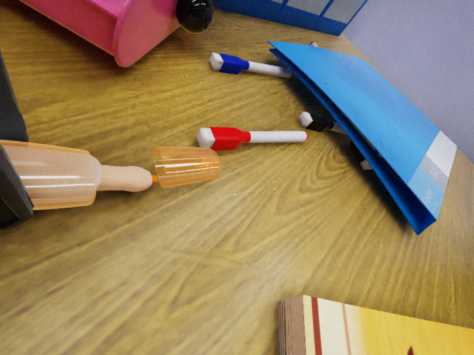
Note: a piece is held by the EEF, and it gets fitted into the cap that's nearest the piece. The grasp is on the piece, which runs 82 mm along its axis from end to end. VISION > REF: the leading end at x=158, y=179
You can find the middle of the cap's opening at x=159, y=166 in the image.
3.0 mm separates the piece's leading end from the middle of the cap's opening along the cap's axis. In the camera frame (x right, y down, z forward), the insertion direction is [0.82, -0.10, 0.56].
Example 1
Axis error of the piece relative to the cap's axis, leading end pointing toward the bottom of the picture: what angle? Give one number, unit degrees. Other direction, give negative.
7
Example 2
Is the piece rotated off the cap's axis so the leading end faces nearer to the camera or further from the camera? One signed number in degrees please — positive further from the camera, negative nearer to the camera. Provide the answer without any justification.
15
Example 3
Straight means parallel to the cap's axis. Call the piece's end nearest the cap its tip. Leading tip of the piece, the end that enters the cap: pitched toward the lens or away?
Away
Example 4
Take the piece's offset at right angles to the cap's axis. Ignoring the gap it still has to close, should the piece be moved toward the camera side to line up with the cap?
No
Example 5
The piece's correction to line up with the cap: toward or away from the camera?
Away
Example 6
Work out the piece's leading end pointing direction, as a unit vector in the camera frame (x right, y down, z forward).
[0.66, 0.03, 0.75]
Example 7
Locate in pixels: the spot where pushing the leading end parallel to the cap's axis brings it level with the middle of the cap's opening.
x=163, y=178
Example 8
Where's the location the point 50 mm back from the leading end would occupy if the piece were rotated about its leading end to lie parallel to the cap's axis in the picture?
x=39, y=192
